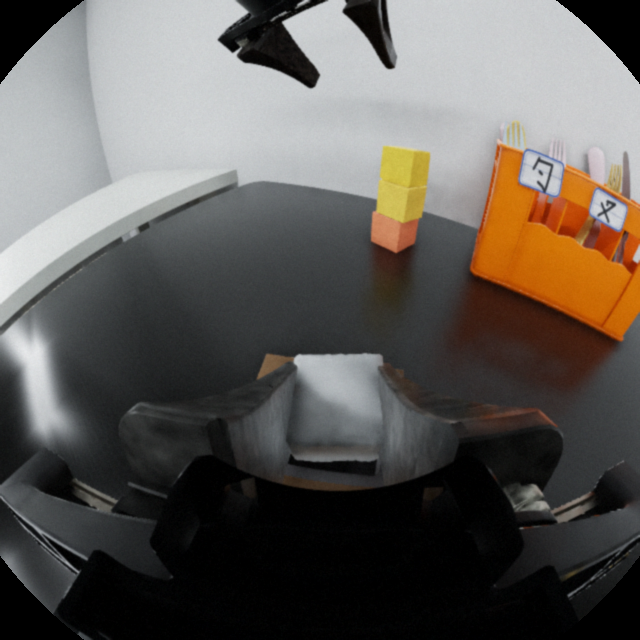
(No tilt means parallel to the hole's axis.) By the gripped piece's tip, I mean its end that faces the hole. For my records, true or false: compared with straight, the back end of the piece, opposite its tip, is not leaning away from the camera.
True
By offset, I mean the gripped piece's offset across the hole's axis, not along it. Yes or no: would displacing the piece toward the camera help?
Yes
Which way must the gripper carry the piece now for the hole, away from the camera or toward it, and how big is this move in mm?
Toward the camera, 0.9 mm.
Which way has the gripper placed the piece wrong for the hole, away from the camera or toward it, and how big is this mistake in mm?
Away from the camera, 0.9 mm.
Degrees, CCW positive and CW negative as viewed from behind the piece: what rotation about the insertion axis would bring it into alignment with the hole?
-8°
